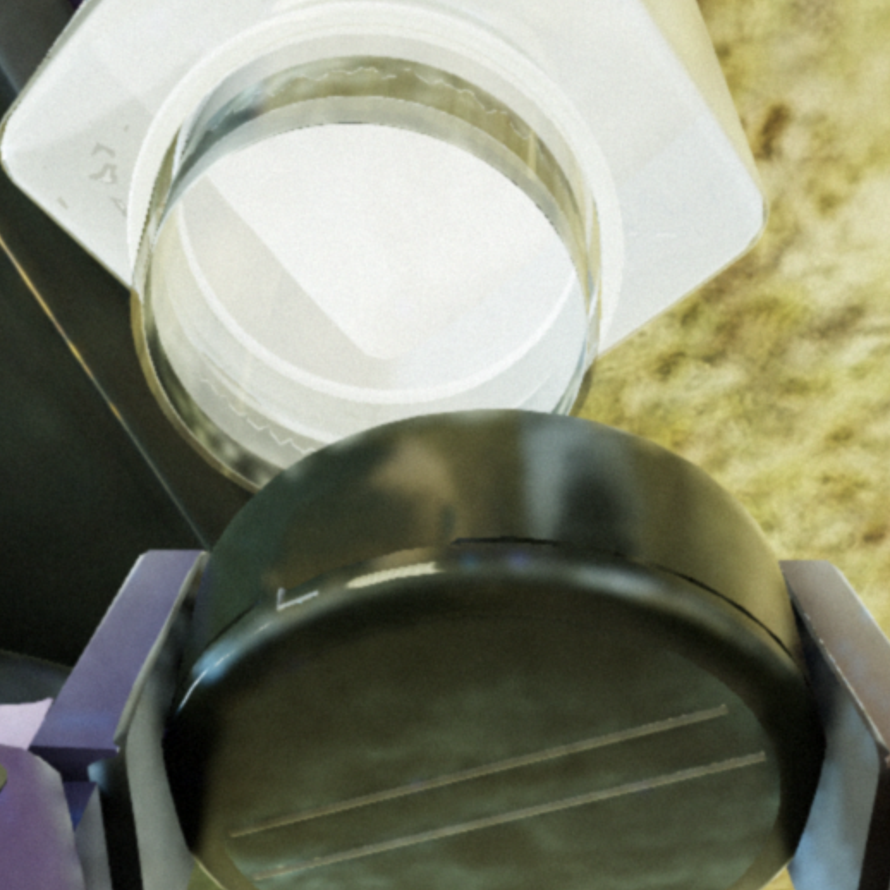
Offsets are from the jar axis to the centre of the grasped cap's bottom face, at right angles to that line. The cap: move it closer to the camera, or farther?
Closer
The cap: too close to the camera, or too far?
Too far
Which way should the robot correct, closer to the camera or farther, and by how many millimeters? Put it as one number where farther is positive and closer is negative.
-12.8 mm
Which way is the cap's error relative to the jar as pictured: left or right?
Right
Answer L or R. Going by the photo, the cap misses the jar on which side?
R
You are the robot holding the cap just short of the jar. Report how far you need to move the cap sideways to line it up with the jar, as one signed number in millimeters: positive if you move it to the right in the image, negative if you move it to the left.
-14.1 mm
